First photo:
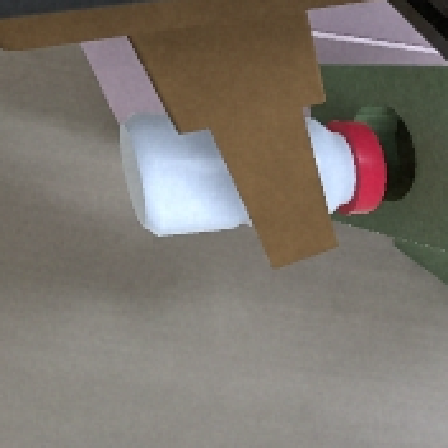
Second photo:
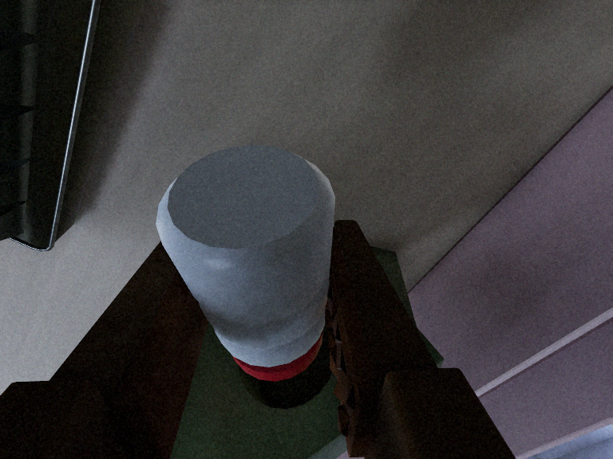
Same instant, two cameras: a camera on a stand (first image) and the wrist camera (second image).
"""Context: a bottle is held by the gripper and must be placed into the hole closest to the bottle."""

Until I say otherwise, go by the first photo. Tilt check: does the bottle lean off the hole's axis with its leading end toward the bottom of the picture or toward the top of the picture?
down
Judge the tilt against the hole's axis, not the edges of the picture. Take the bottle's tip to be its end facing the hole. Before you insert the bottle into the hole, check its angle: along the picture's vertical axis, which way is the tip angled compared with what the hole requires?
Down
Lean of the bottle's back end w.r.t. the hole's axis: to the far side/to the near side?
far side
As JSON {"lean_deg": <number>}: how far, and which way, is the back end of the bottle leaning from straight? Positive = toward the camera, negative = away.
{"lean_deg": -10}
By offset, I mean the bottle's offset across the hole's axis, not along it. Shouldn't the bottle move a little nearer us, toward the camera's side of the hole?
Yes
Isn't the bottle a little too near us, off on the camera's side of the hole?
No
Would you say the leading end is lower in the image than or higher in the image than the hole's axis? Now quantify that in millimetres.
3 mm lower
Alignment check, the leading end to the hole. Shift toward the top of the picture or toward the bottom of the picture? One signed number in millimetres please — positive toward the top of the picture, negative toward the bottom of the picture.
+3
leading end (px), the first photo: x=365, y=167
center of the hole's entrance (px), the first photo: x=382, y=153
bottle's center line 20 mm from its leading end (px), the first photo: x=276, y=170
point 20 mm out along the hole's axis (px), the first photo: x=306, y=164
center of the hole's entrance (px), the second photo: x=286, y=351
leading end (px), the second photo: x=276, y=333
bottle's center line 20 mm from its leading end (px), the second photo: x=266, y=288
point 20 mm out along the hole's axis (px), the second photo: x=257, y=317
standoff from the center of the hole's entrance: 5 mm
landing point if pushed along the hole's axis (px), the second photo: x=282, y=340
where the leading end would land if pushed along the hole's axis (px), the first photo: x=382, y=165
